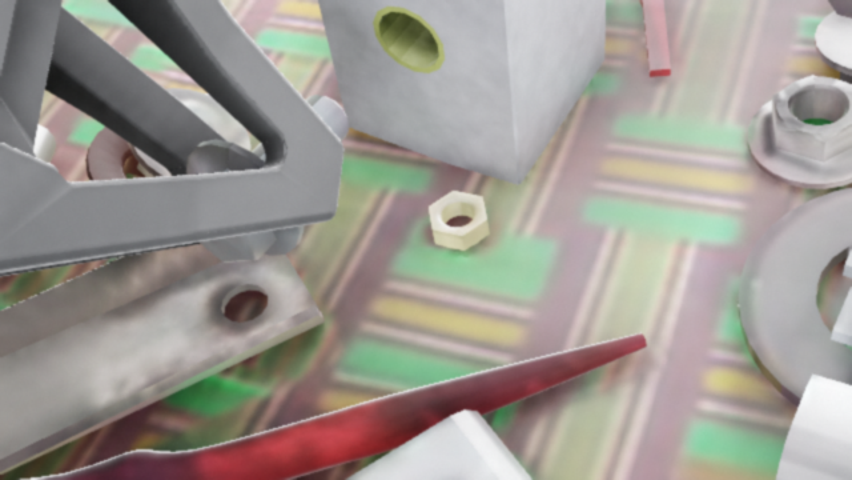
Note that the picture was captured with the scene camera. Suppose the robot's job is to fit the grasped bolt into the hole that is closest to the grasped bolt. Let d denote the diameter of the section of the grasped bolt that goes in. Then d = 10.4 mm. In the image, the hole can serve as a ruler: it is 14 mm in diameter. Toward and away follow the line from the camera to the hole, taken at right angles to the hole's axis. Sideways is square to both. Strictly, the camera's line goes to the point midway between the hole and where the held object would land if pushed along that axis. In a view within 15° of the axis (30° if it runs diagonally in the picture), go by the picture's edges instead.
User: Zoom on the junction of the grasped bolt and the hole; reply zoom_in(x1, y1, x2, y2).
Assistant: zoom_in(290, 0, 490, 200)
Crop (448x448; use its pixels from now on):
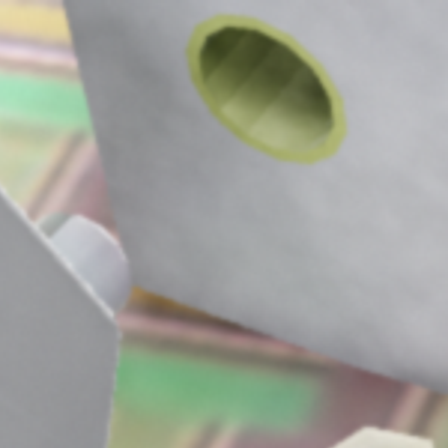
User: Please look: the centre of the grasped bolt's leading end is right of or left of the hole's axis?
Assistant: Left
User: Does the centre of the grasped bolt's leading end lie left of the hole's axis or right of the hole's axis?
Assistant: Left
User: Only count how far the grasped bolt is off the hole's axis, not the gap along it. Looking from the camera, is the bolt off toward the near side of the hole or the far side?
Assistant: Far side
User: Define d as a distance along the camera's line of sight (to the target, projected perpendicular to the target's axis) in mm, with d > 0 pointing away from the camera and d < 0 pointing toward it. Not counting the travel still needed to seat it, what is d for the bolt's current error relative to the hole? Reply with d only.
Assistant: 5.9
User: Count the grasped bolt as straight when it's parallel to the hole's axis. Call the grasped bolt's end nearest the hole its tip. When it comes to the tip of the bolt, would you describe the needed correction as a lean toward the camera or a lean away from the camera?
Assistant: Toward
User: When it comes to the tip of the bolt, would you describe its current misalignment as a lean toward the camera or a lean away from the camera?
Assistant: Away
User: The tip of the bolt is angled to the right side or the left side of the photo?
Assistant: It is angled to the right side.
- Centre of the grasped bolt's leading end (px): [89, 255]
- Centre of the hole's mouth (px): [265, 90]
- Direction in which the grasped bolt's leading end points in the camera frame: [0.51, -0.63, 0.59]
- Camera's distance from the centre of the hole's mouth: 22.3 cm
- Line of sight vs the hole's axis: 53.2°
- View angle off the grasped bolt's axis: 52.6°
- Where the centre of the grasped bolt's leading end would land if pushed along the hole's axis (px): [219, 102]
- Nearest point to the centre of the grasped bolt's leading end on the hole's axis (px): [135, 246]
